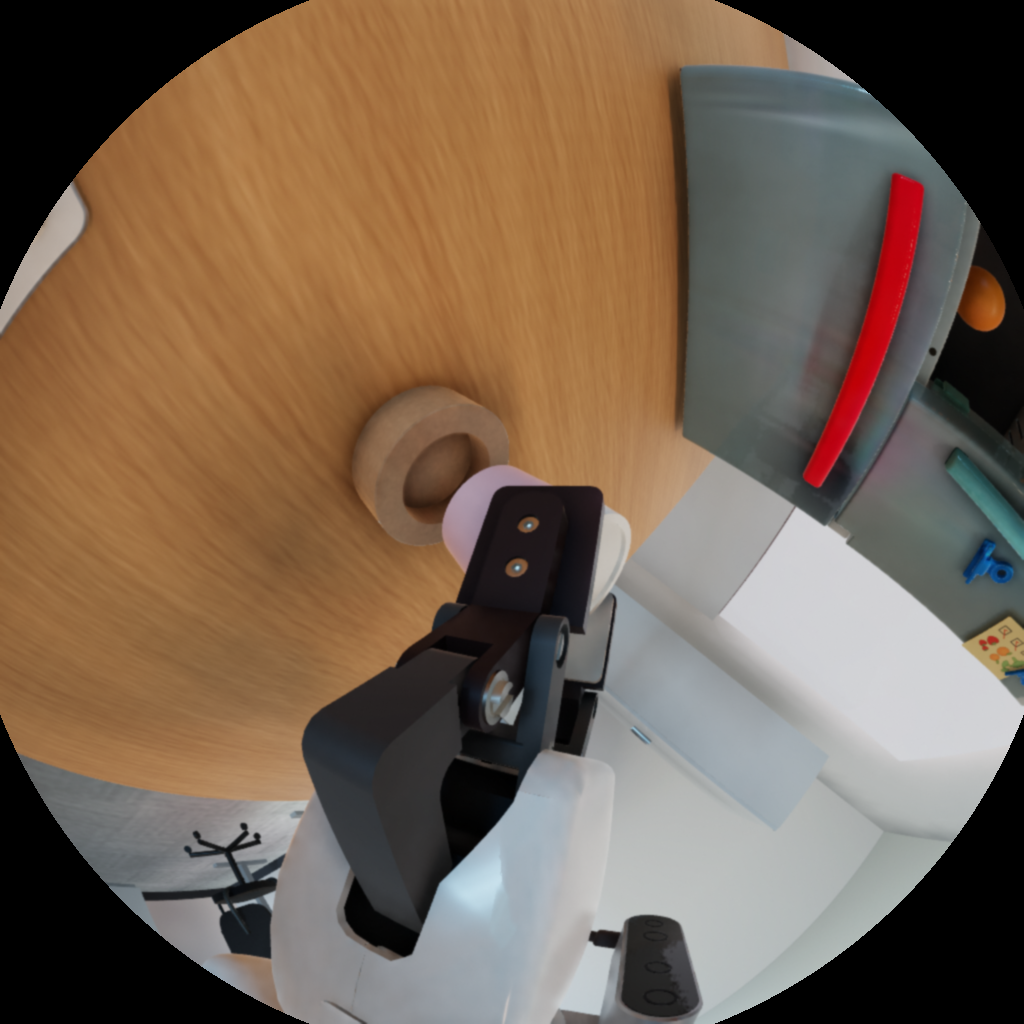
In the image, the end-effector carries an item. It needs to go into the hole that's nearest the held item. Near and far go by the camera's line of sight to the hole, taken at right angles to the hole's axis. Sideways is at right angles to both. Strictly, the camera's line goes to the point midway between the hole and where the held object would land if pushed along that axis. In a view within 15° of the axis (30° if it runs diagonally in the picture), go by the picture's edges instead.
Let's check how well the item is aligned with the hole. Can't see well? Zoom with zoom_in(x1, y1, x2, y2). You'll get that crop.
zoom_in(300, 340, 550, 590)
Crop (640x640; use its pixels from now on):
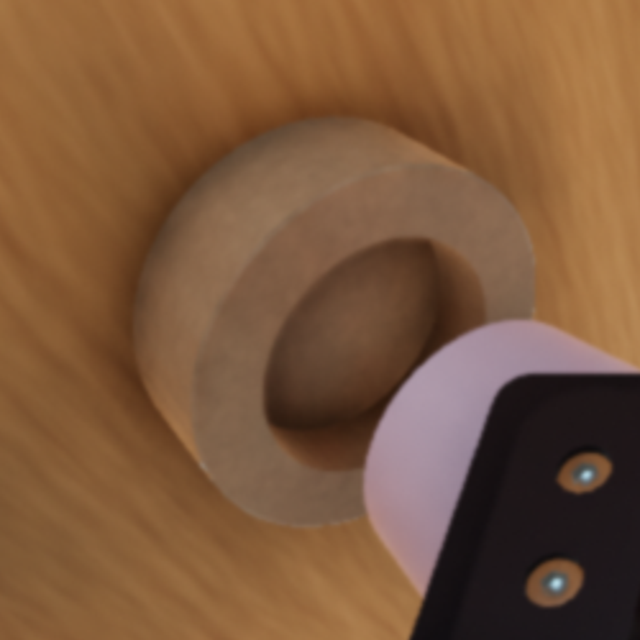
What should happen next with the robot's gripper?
Tilt the item's tail end 6° farther from the camera, pivoting on its leading end. Move the item 2.4 mm farther from the camera. Then guide it straight in.
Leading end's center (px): (484, 447)
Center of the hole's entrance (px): (380, 359)
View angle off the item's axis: 48°
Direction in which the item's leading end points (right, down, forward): [-0.61, -0.48, 0.63]
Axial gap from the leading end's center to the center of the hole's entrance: 32.4 mm
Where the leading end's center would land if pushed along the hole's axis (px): (374, 352)
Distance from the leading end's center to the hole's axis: 2.5 mm
